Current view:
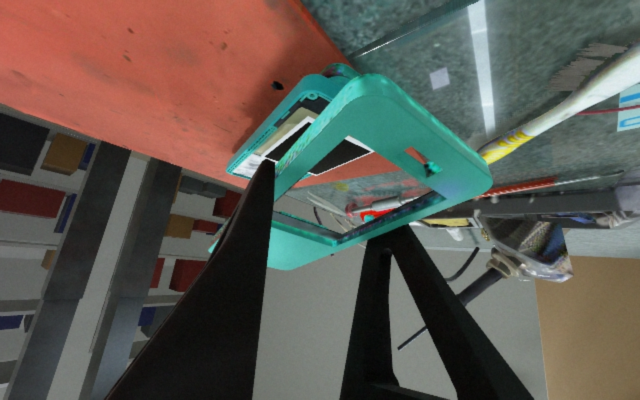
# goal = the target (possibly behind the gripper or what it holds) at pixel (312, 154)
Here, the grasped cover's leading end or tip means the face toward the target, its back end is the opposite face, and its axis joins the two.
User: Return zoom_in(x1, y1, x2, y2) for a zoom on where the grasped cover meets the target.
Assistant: zoom_in(200, 0, 550, 350)
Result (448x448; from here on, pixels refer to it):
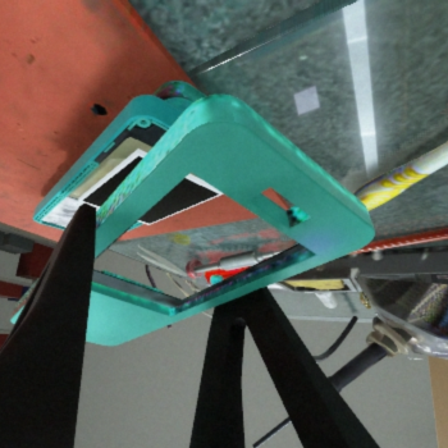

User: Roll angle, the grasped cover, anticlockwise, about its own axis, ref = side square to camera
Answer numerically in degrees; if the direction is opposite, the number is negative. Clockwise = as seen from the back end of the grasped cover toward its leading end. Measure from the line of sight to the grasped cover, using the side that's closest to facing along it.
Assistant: -28

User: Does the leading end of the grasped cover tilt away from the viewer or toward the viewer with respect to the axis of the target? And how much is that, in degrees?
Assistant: 17 deg away

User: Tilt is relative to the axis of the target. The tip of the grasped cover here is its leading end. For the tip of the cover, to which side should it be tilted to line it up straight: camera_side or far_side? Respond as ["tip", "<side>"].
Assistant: ["tip", "camera_side"]

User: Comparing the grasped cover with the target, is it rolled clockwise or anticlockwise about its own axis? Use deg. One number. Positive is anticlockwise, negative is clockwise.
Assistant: +1

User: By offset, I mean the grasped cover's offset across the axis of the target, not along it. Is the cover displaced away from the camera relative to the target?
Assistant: No

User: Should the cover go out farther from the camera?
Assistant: Yes
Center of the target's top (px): (144, 198)
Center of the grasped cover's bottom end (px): (131, 272)
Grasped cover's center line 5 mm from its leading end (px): (129, 286)
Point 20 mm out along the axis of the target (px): (139, 242)
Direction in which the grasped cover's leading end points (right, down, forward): [0.06, -0.85, 0.52]
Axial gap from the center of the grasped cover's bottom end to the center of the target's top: 36.9 mm
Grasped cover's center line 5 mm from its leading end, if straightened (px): (129, 287)
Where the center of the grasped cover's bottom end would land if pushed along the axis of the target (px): (143, 175)
